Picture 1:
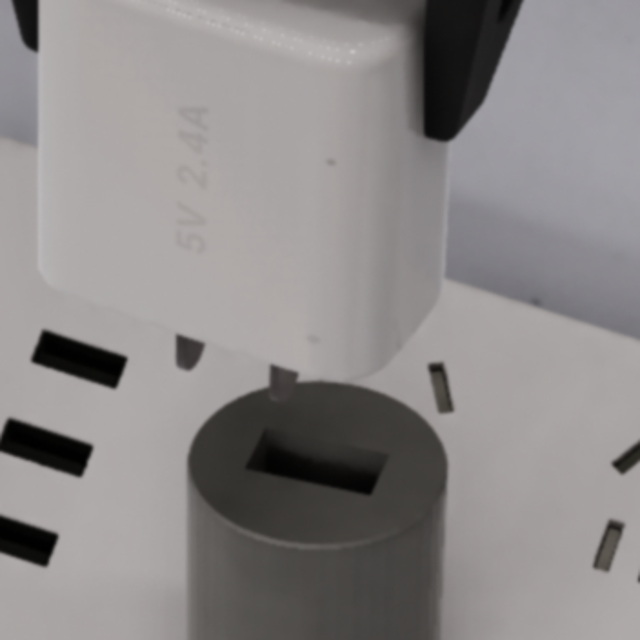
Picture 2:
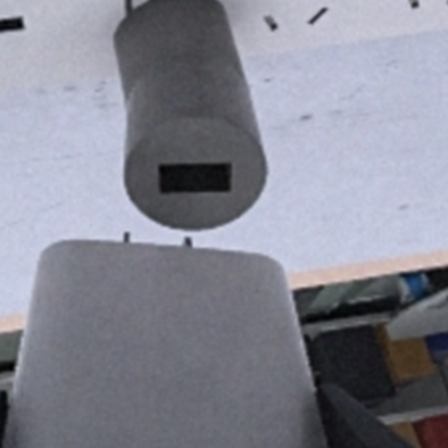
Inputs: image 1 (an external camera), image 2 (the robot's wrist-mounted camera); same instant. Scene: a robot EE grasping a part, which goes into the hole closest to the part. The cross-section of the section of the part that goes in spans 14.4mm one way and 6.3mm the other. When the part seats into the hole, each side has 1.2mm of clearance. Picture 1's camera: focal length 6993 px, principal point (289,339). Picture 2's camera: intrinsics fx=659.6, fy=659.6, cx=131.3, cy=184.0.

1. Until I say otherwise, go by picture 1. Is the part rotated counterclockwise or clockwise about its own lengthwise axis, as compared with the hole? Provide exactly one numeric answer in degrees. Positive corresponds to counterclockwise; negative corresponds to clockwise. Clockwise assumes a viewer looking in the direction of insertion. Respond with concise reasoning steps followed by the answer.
Across its leading end, its midline runs from (186,363) to (288,397)
Matched to the hole, that would run from (182,368) to (291,392)
So it's rolled about 9° clockwise
Answer: -9
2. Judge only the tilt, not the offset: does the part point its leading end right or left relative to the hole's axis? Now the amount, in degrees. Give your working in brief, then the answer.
Leading end at (237,380)
50 mm back along its center line: (245,60)
If it were straight, that would be at (240,60)
The difference has a component of 4.9 px right
At about 8.27 px/mm, that's 4.9 / 8.27 = 0.6 mm
Its tail end leans asin(0.6 / 50) = 1° that way, so its leading end points left
Answer: Left, 1°
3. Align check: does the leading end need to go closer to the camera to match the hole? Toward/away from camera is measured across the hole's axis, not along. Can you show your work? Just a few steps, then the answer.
Picture 1: leading end at (237,380), hole at (317,461)
Picture 2: leading end at (156,239), hole at (195,178)
Let g be the gap along the axis, d the offset away from picture 1's camera, and s the offset to the right in picture 1
s ≈ -10.3 mm
In picture 1 it looks 9.9 mm out along the axis: 0.77 g + 0.64 d = 9.9
In picture 2 it looks 12.4 mm out along the axis: 0.61 g - 0.77 d - 0.18 s = 12.4
Solving: g = 14.6 mm, d = -2.1 mm
Answer: No
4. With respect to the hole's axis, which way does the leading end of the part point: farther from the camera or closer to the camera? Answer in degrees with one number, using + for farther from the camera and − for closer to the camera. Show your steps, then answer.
If it were straight, the part would be seen about 51° from end-on
It's seen about 51° from end-on
Its tail end leans 51 - 51 = 0°
Answer: 0
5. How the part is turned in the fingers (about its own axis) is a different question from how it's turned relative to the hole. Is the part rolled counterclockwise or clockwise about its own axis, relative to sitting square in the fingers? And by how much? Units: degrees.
Clockwise, 8°
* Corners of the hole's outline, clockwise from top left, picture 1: (265,427), (390,454), (370,495), (244,468)
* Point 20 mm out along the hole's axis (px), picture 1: (319,338)
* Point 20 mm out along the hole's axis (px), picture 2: (200,237)
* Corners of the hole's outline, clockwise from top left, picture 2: (158,164), (232,161), (230,191), (159,194)
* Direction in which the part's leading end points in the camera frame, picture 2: [0.01, -0.61, 0.79]
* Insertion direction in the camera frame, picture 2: [0.02, -0.61, 0.79]
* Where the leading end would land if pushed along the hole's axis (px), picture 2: (155,196)
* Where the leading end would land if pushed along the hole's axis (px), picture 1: (236,471)
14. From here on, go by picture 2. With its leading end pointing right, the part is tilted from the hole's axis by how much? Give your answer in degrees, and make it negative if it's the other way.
-1
